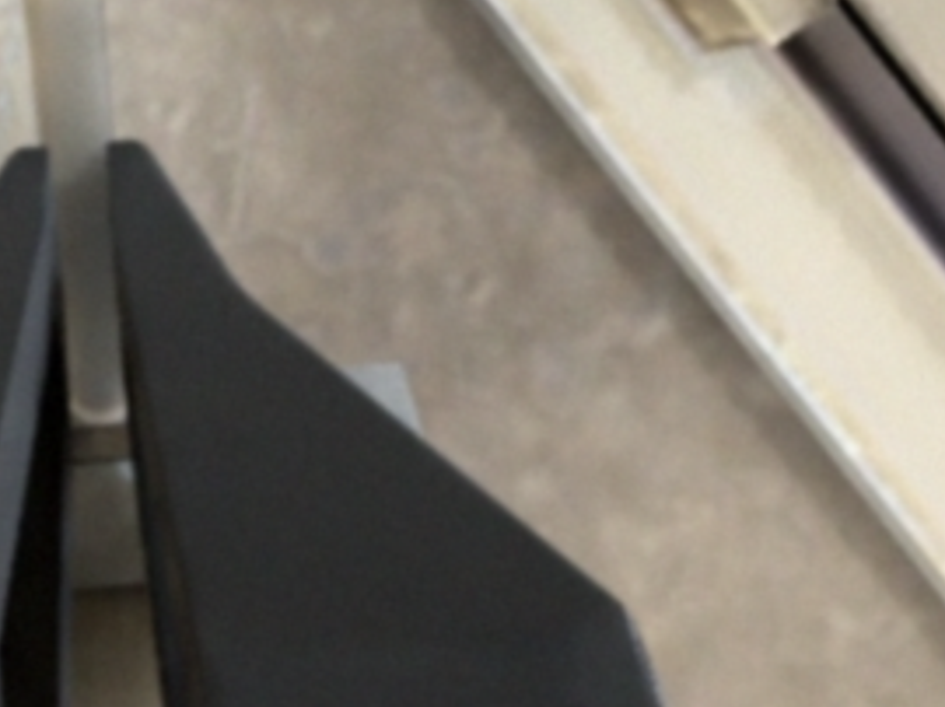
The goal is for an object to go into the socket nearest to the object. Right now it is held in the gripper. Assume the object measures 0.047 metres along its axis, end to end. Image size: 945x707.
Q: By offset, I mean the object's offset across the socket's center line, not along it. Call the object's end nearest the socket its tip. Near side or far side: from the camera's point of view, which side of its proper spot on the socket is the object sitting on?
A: Far side
